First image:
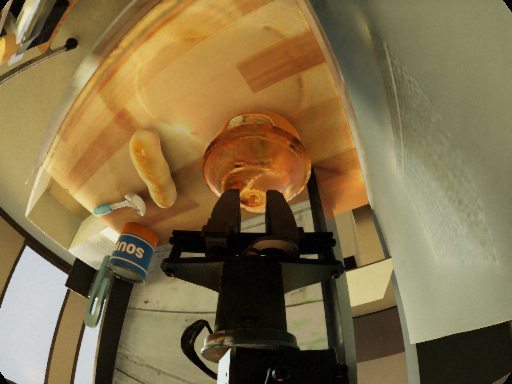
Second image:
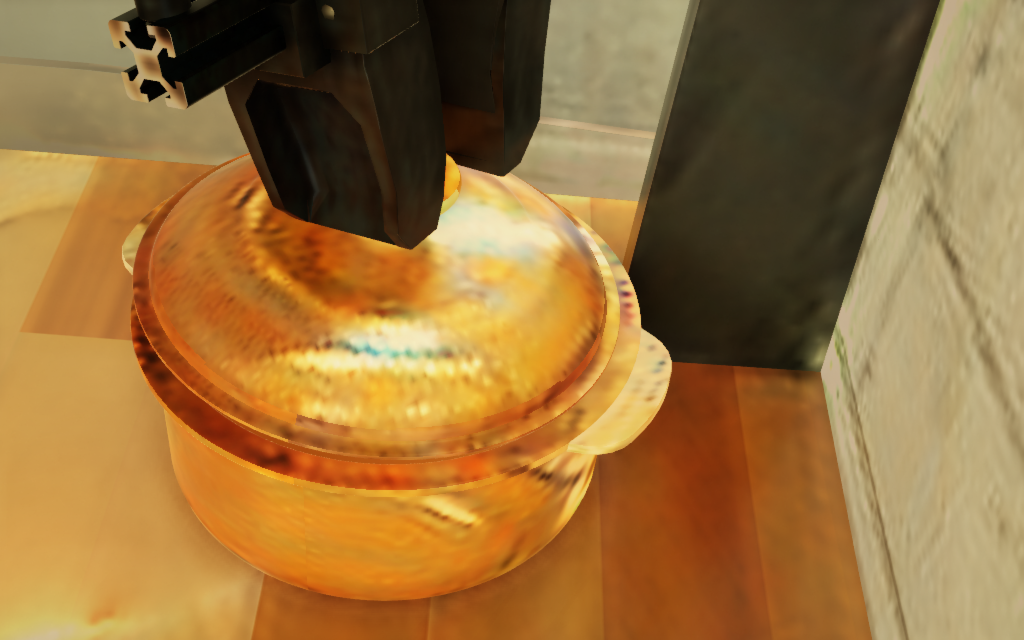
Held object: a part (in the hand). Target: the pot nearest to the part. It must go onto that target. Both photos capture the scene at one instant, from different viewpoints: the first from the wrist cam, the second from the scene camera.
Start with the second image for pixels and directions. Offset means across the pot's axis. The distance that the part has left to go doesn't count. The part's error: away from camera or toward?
Toward the camera.

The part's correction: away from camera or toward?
Away from the camera.

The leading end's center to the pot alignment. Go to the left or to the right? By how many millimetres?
1 mm right

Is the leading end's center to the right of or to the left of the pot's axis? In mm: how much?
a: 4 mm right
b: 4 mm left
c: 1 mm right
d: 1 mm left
d

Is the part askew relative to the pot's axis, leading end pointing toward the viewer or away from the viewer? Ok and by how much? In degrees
1 degree away

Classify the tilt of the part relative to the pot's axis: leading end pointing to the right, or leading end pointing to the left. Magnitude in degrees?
4 degrees left
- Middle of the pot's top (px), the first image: (256, 172)
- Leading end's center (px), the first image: (254, 175)
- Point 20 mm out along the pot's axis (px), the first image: (255, 189)
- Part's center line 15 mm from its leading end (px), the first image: (254, 190)
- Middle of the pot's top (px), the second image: (389, 300)
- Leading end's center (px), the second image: (382, 280)
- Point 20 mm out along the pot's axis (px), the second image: (392, 209)
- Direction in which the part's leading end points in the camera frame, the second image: [-0.15, 0.74, 0.66]
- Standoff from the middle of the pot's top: 5 mm
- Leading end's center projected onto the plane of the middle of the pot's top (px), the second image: (382, 302)
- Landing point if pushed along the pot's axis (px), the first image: (254, 172)

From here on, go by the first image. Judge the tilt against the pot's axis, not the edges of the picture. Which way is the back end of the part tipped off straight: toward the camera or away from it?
The back end is tipped away from the camera.

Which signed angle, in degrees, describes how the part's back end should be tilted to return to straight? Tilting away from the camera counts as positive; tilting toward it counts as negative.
-4°

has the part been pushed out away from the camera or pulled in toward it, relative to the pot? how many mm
pulled in toward the camera, 1 mm
